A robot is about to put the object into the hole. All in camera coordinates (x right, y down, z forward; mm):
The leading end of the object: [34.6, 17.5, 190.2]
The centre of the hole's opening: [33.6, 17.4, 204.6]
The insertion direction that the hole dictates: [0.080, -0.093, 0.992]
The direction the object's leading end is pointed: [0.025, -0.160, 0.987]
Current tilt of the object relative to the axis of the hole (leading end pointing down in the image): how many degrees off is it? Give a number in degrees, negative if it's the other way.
-3.8

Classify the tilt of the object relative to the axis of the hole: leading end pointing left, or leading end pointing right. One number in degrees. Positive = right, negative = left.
-3.1

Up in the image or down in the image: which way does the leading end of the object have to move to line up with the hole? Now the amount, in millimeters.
Down, 1 mm

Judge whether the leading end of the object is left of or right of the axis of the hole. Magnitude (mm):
Right, 2 mm
